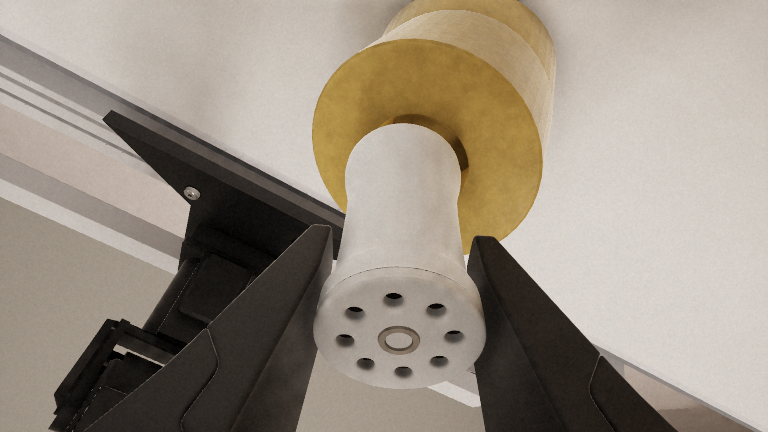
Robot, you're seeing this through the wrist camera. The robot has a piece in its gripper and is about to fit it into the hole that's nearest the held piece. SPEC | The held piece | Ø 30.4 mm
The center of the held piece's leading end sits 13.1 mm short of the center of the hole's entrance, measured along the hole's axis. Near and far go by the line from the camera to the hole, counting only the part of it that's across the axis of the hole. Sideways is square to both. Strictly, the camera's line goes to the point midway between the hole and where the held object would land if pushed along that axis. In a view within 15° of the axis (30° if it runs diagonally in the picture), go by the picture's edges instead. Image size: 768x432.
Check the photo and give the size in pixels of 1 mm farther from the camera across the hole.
2.9

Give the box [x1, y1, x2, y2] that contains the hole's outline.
[368, 113, 468, 208]

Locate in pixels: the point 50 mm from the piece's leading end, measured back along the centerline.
(399, 315)

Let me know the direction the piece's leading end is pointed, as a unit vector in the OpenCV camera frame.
[0.05, -0.59, 0.81]

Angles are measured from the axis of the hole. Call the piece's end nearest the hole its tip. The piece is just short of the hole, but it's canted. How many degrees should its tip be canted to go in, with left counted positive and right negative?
-16°

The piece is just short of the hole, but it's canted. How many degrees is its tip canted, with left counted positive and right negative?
+16°

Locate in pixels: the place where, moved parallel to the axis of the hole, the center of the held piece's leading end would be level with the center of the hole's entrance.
(417, 152)

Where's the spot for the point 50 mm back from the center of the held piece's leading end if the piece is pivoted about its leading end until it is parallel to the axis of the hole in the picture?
(314, 299)

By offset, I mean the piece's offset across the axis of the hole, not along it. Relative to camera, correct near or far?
Far

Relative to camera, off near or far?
Near

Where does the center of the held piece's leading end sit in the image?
(402, 173)

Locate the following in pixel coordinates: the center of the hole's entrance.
(416, 163)
